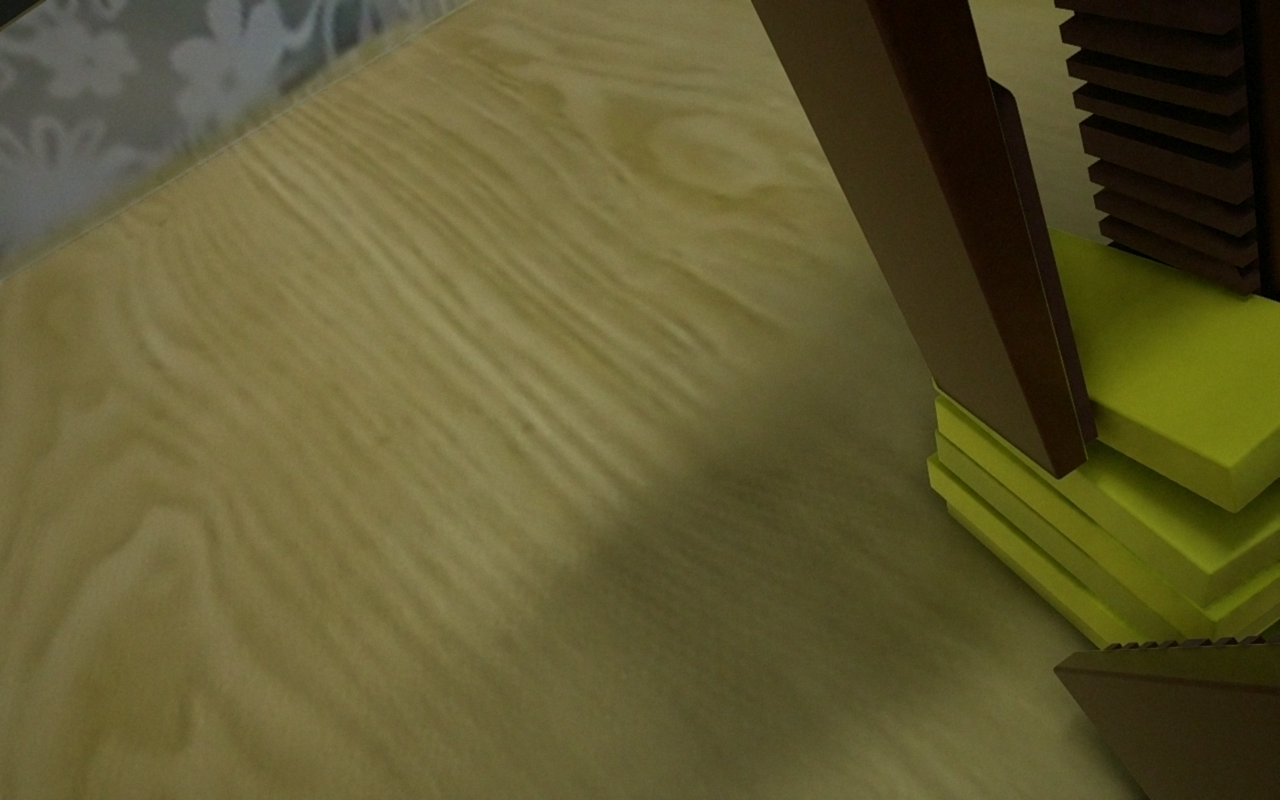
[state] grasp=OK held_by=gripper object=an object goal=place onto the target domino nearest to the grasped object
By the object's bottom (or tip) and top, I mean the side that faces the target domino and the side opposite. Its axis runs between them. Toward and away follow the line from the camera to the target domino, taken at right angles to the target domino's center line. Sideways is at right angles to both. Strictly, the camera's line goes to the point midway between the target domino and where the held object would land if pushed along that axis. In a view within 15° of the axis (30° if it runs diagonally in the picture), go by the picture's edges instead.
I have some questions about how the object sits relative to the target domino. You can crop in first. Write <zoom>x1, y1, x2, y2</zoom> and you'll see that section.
<zoom>760, 60, 1280, 580</zoom>
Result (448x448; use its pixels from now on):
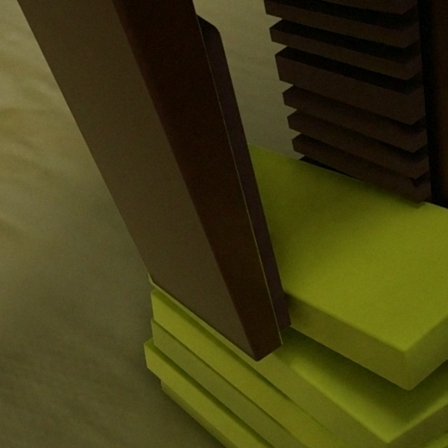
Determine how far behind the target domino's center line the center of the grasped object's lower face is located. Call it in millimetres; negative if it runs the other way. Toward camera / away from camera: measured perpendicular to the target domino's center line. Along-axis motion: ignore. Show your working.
Bottom at (305, 261), target domino at (304, 296)
Gap along the axis ≈ 6.3 mm
Pushed straight on, it lands at (304, 292)
Its miss has a component of 4.2 px away from the viewer
Scale that way ≈ 5.24 px/mm
Offset = 4.2 / 5.24 = 0.8 mm
Answer: +0.8
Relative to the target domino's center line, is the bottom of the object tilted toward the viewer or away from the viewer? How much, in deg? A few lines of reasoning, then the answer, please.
If it were straight, the object would be seen about 44° from end-on
It's seen about 45° from end-on
Its top leans 45 - 44 = 1° away from the viewer, so its bottom points toward the viewer
Answer: 1° toward
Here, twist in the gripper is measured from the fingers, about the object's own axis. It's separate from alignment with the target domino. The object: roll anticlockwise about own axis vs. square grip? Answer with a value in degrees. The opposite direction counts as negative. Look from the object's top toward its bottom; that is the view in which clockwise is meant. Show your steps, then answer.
Across its bottom, its midline runs from (251, 306) to (359, 217)
Square in the fingers, that would run from (245, 302) to (365, 220)
So it's rolled about 6° anticlockwise
Answer: +6
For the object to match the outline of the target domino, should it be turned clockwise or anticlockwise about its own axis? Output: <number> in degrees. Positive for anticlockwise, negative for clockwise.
-4
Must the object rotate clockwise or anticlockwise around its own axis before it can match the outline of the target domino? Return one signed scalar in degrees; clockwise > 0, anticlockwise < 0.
+4
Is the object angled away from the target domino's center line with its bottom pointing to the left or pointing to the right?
Right
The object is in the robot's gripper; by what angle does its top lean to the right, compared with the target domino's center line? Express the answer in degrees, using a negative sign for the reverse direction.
-10
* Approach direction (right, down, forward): [0.32, 0.67, 0.67]
